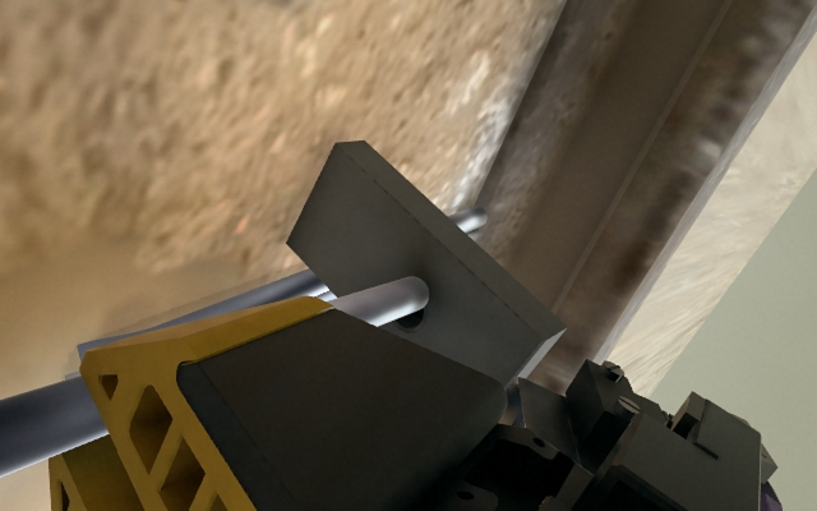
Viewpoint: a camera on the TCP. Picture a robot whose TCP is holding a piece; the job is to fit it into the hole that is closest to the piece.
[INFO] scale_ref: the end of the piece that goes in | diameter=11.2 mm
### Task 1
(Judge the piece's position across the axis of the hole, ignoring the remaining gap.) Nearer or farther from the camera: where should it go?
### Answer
farther
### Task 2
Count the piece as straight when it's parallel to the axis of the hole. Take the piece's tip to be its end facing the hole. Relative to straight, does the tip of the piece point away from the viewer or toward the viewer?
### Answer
away
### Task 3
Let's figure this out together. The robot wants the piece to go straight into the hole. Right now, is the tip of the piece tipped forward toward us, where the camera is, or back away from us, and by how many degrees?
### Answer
Back away from us, 10 degrees.
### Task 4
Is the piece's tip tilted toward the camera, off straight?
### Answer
No.
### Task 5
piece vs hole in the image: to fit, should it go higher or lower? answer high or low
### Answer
low
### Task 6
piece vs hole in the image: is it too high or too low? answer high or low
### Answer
high
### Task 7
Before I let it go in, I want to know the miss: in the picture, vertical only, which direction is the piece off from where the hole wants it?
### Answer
Up
